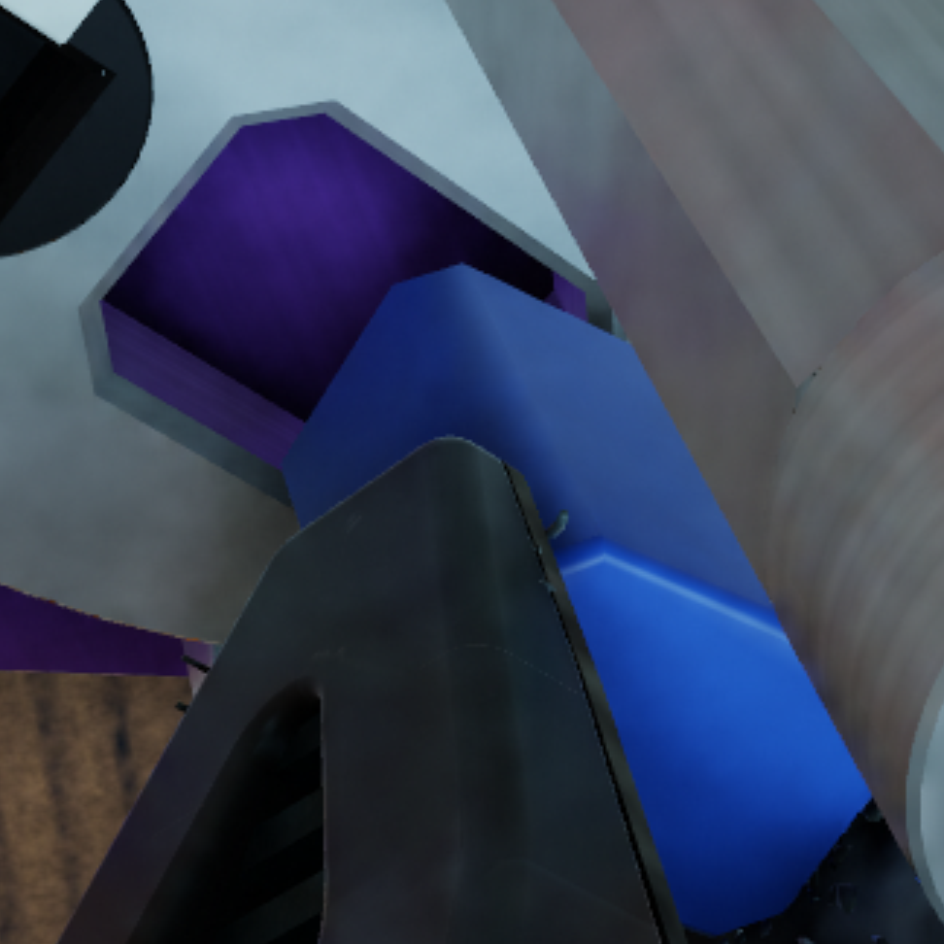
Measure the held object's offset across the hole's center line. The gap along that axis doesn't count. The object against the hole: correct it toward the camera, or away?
toward the camera

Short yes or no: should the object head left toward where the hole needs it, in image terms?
Yes

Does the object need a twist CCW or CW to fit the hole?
It needs an 8° twist CW.

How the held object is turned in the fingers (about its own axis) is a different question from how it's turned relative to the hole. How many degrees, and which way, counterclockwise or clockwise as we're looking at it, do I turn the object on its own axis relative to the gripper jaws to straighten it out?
8 degrees clockwise
